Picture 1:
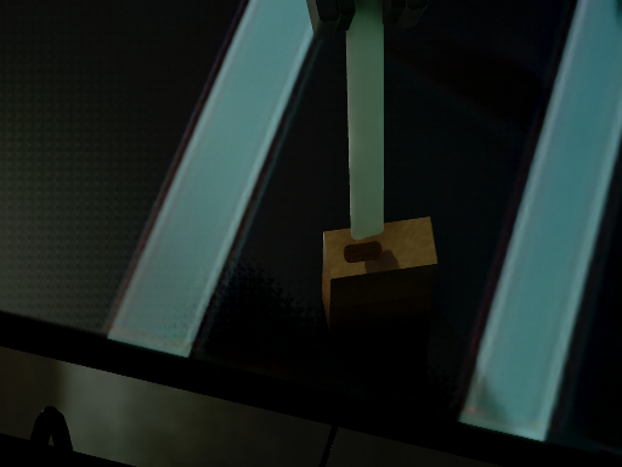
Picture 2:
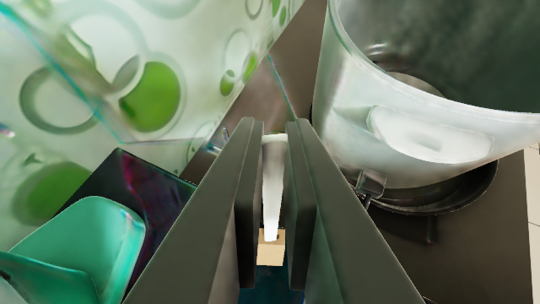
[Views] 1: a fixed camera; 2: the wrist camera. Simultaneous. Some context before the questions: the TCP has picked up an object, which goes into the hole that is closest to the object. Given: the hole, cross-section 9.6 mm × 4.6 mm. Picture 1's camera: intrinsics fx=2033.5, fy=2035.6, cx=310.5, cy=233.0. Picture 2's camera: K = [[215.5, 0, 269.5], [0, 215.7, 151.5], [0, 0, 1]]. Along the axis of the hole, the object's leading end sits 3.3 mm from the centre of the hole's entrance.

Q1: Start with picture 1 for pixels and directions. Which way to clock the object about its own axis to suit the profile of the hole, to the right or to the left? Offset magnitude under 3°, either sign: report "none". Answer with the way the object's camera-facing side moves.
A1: Left

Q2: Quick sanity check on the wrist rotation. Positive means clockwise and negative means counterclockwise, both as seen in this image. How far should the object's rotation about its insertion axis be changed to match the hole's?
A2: 9°

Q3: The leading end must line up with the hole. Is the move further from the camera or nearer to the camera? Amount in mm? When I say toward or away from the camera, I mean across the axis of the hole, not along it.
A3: Nearer, 4 mm

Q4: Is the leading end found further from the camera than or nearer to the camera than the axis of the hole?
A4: Further

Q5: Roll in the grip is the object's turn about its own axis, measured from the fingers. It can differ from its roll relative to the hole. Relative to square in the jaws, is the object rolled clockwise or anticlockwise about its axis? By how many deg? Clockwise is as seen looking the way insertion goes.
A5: Anticlockwise, 9°

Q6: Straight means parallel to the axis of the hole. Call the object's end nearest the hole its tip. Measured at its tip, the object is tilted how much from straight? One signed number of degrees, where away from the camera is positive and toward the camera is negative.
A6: -15°

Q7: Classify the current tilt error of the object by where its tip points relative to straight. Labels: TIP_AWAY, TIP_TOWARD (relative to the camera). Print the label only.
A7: TIP_TOWARD

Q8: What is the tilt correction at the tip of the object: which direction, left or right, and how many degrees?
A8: Left, 3°

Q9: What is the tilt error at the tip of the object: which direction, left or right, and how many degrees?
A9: Right, 3°

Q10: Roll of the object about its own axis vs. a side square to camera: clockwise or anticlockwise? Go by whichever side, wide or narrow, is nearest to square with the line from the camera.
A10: Anticlockwise
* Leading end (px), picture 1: (367, 231)
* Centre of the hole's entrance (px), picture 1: (363, 252)
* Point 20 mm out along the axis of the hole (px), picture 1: (365, 230)
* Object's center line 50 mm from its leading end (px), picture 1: (365, 116)
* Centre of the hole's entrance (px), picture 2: (272, 235)
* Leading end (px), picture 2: (270, 238)
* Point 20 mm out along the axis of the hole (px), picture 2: (273, 219)
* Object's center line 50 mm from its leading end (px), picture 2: (271, 212)
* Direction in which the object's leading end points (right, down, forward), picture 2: [-0.01, 0.58, 0.81]
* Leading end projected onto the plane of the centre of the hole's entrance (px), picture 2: (270, 241)
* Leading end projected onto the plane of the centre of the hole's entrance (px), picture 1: (366, 235)
